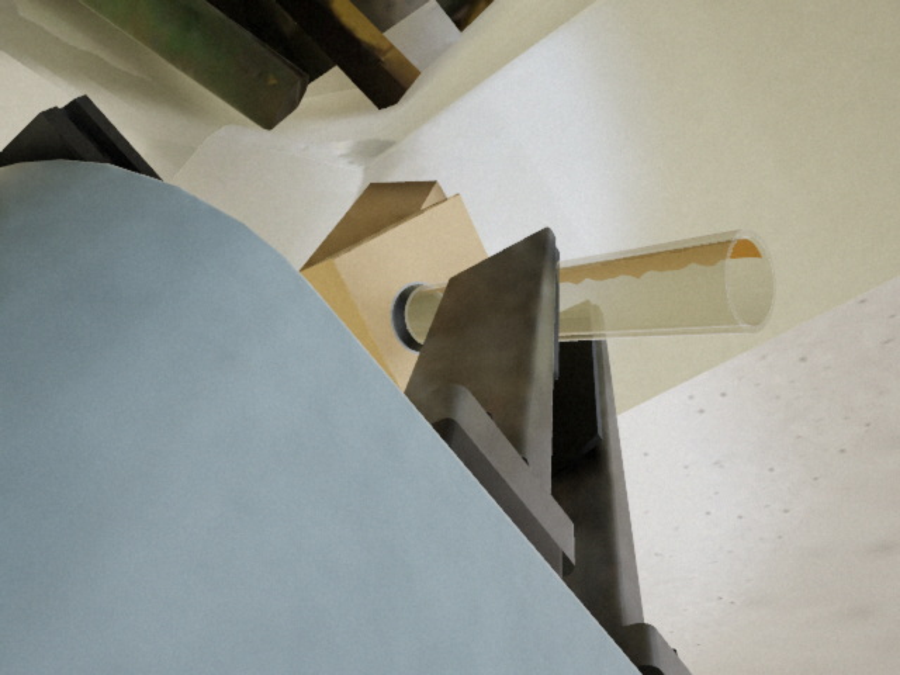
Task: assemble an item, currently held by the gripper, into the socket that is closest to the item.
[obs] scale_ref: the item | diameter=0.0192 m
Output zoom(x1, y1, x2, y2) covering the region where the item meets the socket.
zoom(320, 140, 600, 420)
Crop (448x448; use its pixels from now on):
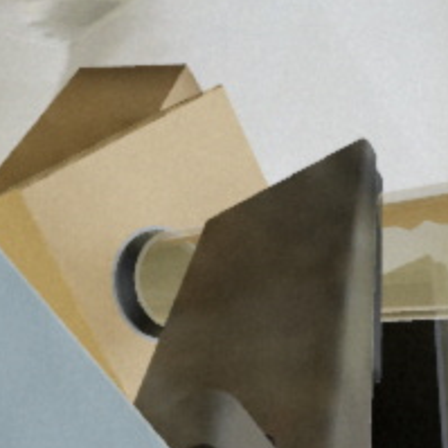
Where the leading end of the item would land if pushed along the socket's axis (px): [148, 285]
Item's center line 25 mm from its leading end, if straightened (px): [259, 261]
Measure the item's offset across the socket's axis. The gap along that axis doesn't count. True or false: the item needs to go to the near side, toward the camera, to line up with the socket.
False
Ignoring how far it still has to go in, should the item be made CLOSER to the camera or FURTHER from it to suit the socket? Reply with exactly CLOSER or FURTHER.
FURTHER
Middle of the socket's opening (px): [162, 284]
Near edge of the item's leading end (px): [134, 288]
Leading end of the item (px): [175, 279]
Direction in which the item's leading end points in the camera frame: [-0.61, 0.04, 0.79]
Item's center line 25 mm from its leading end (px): [260, 270]
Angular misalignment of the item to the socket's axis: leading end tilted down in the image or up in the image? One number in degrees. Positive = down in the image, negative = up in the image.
-4
